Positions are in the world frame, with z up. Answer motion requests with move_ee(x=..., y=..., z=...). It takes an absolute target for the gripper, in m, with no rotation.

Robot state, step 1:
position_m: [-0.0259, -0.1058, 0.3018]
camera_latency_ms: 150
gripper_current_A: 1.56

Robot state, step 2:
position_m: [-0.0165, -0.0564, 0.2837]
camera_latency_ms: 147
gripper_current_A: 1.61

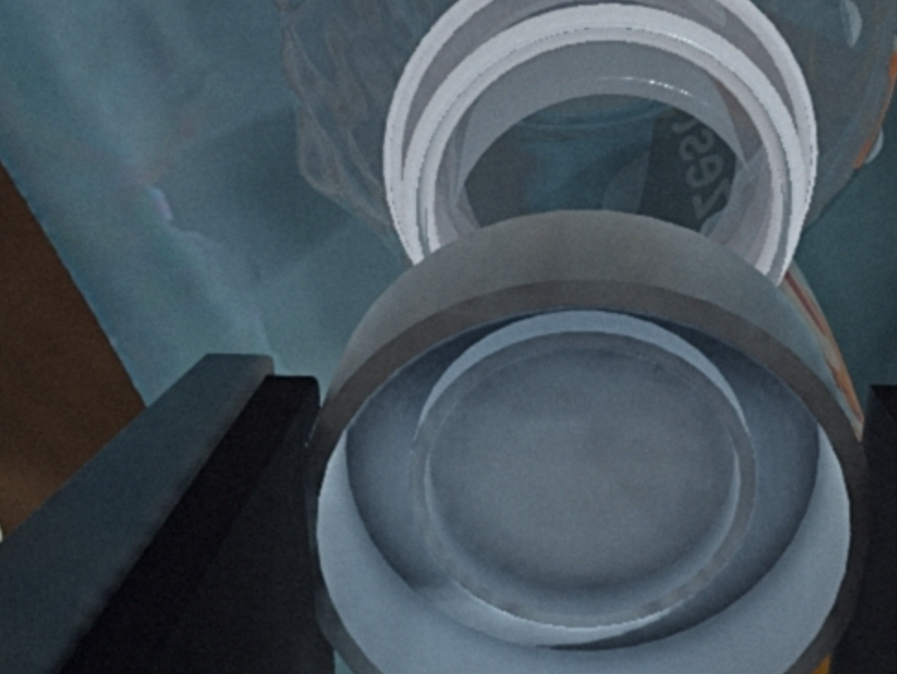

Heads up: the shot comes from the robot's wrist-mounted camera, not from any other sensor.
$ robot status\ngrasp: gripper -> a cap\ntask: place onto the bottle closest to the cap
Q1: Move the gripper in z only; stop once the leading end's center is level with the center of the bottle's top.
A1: move_ee(x=-0.0165, y=-0.0564, z=0.2585)
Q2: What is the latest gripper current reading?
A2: 1.61 A
